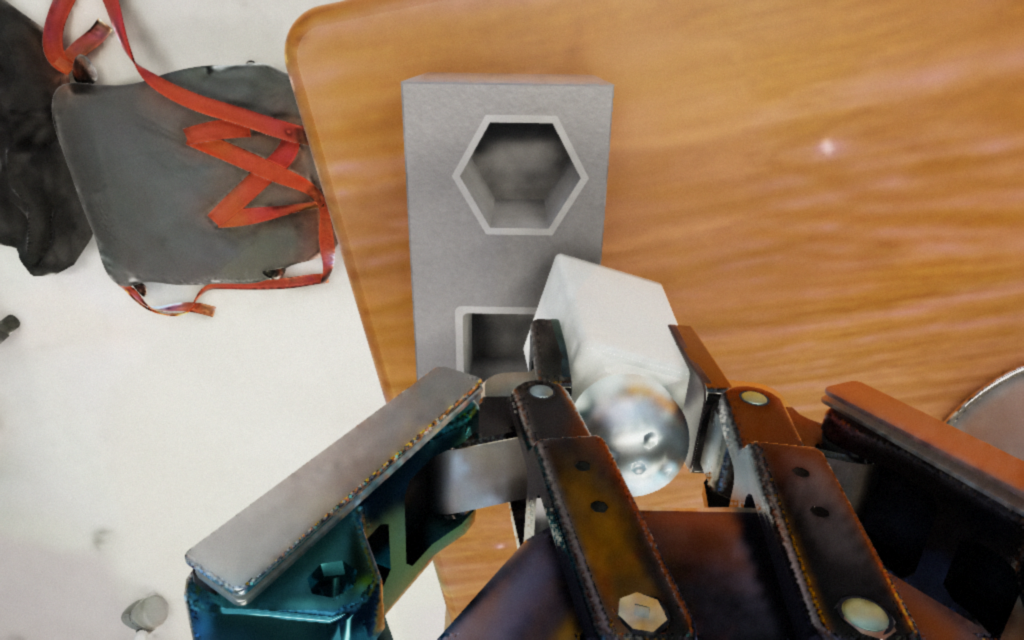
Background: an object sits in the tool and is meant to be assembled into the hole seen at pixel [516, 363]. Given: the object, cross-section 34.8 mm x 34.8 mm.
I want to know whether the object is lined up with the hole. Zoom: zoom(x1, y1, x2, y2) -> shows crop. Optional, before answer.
zoom(260, 40, 760, 540)
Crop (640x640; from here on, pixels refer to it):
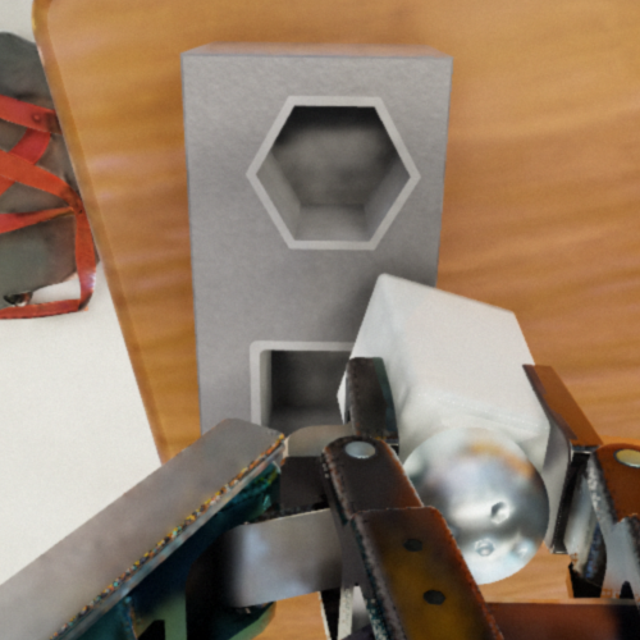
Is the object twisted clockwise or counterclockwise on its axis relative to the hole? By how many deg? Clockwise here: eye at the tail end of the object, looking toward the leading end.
clockwise, 16°
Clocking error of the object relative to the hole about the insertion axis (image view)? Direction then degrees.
CW 16 deg
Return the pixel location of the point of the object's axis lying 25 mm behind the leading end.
[437, 398]
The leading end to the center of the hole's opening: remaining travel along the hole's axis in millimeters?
2.4 mm
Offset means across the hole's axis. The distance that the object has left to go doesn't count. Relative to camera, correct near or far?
Far
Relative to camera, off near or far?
Near
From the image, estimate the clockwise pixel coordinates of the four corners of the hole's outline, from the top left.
[259, 349], [400, 352], [393, 473], [261, 470]
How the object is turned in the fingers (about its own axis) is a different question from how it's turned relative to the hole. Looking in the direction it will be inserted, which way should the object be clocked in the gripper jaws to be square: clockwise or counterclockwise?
Counterclockwise
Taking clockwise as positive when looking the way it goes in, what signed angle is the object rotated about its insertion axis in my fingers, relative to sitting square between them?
15°
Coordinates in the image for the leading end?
[423, 354]
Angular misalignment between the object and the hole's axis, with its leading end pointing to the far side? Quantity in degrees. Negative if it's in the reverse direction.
+1
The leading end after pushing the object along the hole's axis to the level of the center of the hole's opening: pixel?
[422, 350]
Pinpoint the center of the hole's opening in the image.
[328, 413]
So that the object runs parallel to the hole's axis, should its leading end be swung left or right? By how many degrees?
right, 1°
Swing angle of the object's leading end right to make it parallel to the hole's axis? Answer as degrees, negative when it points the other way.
+1
